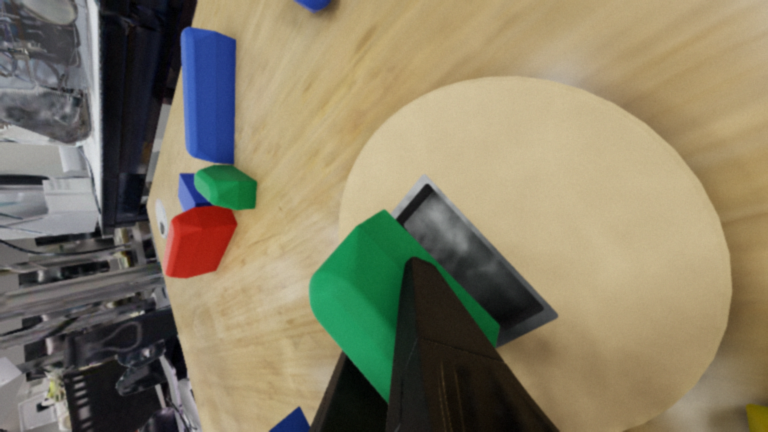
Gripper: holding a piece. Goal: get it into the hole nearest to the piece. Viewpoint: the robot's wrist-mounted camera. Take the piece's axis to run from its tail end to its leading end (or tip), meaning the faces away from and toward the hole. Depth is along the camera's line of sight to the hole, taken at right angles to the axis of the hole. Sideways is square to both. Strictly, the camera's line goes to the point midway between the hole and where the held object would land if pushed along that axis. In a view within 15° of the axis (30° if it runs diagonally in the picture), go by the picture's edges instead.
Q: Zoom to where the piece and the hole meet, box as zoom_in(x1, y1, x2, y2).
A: zoom_in(340, 110, 640, 410)
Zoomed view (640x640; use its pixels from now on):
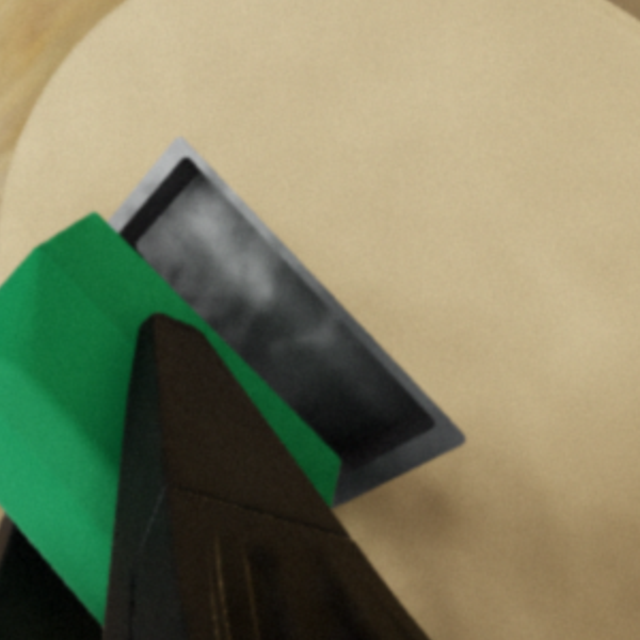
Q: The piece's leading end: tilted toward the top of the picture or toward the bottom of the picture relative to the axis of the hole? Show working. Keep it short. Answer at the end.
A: Leading end at [163, 367]
30 mm back along its center line: [86, 472]
If it were straight, that would be at [68, 430]
The difference has a component of 45.2 px toward the bottom of the picture
At about 6.62 px/mm, that's 45.2 / 6.62 = 6.8 mm
Its tail end leans asin(6.8 / 30) = 13° that way, so its leading end points toward the top of the picture
Answer: Up
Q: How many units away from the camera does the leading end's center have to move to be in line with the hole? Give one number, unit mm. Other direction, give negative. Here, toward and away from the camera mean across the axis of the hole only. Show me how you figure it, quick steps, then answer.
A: Leading end at [163, 367], hole at [237, 324]
Gap along the axis ≈ 10.6 mm
Pushed straight in, it lands at [188, 351]
Its miss has a component of 56.4 px further from the camera
Scale that way ≈ 4.01 px/mm
Offset = 56.4 / 4.01 = 14.1 mm
Answer: -14.1
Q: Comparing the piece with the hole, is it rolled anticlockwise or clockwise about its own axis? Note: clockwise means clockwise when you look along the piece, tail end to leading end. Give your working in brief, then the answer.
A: Across its leading end, its midline runs from [57, 255] to [280, 489]
Matched to the hole, that would run from [54, 258] to [284, 487]
So it's rolled about 2° clockwise
Answer: Clockwise
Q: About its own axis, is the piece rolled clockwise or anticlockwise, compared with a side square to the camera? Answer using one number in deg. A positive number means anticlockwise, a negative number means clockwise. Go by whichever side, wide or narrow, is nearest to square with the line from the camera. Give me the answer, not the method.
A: -11
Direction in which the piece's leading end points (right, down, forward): [0.52, -0.35, 0.78]
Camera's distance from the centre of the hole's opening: 11.3 cm
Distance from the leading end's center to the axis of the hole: 14.1 mm
